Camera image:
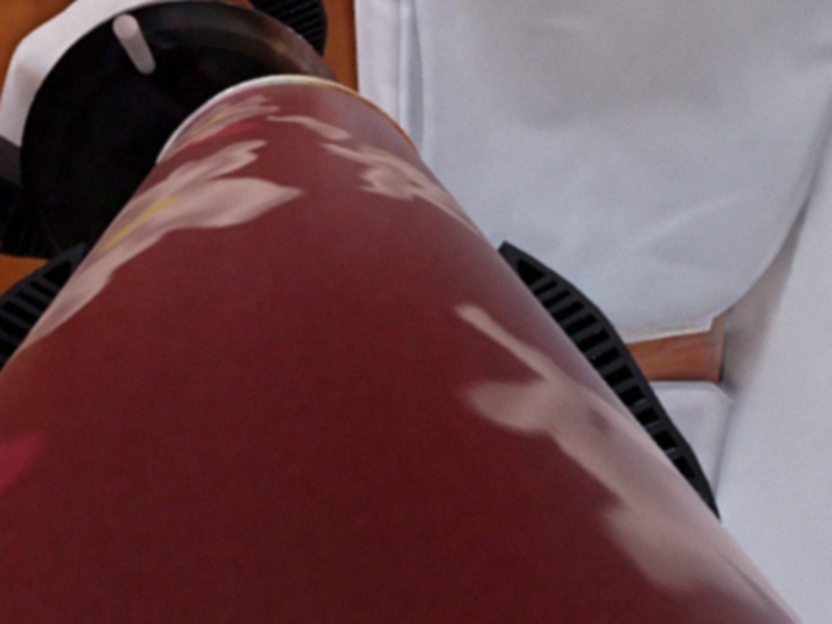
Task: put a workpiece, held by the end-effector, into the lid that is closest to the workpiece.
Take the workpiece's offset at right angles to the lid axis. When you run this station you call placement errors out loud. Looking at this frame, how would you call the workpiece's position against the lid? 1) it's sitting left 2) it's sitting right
2
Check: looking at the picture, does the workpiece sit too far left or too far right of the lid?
Too far right
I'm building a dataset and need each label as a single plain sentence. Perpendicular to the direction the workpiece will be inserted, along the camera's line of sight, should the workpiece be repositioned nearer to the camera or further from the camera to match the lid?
It should be repositioned nearer to the camera.
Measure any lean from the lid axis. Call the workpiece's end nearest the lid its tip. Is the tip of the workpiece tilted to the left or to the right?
The tip is tilted to the right.
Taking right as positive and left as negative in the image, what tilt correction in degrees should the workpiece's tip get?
-7°
